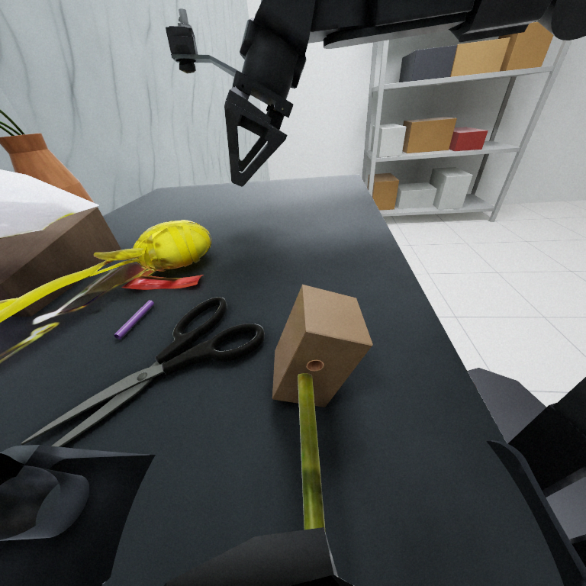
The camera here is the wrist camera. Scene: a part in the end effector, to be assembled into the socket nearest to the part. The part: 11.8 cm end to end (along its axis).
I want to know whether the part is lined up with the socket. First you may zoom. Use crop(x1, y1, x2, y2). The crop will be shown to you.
crop(250, 320, 370, 440)
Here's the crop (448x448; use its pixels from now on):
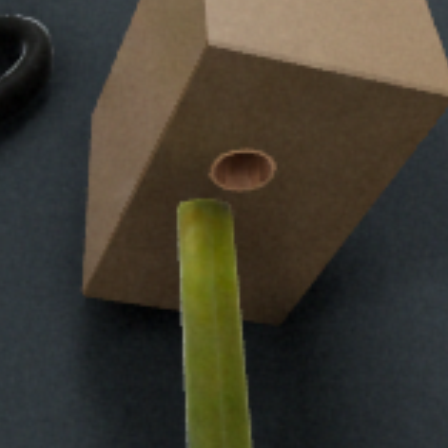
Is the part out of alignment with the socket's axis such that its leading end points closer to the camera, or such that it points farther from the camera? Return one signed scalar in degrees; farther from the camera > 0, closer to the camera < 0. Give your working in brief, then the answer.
If it were straight, the part would be seen about 56° from end-on
It's seen about 63° from end-on
Its tail end leans 63 - 56 = 7° farther from the camera, so its leading end points closer to the camera
Answer: -7
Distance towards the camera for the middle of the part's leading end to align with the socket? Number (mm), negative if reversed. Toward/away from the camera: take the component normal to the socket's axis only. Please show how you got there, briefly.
Leading end at [203, 202], socket at [242, 170]
Gap along the axis ≈ 6.3 mm
Pushed straight in, it lands at [201, 164]
Its miss has a component of 8.5 px closer to the camera
Scale that way ≈ 4.19 px/mm
Offset = 8.5 / 4.19 = 2.0 mm
Answer: -2.0
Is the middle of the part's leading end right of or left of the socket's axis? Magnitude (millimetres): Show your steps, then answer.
Leading end at [203, 202], socket at [242, 170]
Gap along the axis ≈ 6.3 mm
Pushed straight in, it lands at [201, 164]
Its miss has a component of 40.6 px left
Scale that way ≈ 6.84 px/mm
Offset = 40.6 / 6.84 = 5.9 mm
Answer: 5.9 mm left
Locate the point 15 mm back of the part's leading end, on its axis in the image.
[209, 311]
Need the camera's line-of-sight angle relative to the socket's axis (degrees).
54
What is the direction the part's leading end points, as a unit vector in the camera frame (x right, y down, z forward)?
[-0.02, -0.70, 0.71]
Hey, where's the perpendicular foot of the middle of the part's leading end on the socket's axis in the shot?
[246, 208]
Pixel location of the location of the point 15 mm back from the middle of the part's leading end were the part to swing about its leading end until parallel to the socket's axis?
[210, 304]
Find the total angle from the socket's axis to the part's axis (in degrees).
7
